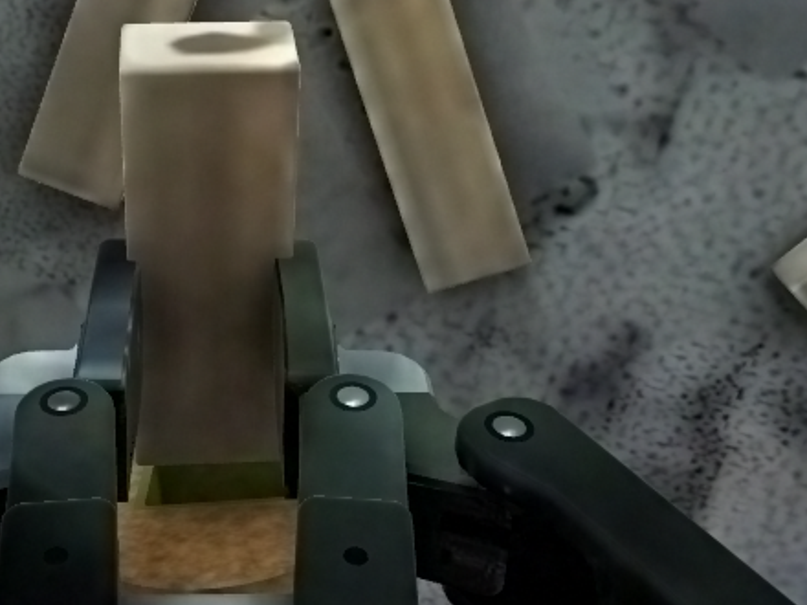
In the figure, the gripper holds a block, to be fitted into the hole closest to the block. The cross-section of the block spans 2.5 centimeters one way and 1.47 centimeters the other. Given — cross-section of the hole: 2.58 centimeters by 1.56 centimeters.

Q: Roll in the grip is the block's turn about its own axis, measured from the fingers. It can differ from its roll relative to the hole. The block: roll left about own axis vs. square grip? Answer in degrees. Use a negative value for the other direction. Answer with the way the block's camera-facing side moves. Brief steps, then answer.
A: Across its leading end, its midline runs from (135, 435) to (281, 430)
Square in the fingers, that would run from (136, 433) to (281, 433)
So it's rolled about 3° right
=> -3

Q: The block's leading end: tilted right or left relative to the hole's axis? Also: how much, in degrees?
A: Left, 6°

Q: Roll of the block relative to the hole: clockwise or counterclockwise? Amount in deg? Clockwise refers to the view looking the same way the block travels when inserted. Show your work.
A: Across its leading end, its midline runs from (135, 435) to (281, 430)
Matched to the hole, that would run from (136, 429) to (281, 436)
So it's rolled about 6° counterclockwise
=> Counterclockwise, 6°

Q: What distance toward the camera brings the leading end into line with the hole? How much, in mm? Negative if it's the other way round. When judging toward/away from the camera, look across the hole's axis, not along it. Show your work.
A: Leading end at (208, 433), hole at (219, 477)
Gap along the axis ≈ 14.7 mm
Pushed straight in, it lands at (219, 508)
Its miss has a component of 31.4 px toward the camera
Scale that way ≈ 3.11 px/mm
Offset = 31.4 / 3.11 = 10.1 mm
=> -10.1

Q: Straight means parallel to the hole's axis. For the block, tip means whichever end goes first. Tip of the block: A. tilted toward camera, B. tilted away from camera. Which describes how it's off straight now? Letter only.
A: B

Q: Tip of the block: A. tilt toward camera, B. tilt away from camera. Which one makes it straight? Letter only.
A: A

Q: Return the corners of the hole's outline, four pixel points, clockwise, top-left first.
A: (155, 459), (291, 449), (289, 496), (144, 506)

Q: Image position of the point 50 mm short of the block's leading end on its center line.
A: (208, 192)

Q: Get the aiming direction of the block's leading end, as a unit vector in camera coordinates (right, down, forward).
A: [-0.01, 0.87, 0.49]

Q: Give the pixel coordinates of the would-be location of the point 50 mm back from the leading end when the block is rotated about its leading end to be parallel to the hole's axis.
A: (170, 155)

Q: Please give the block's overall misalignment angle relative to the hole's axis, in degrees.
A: 17°
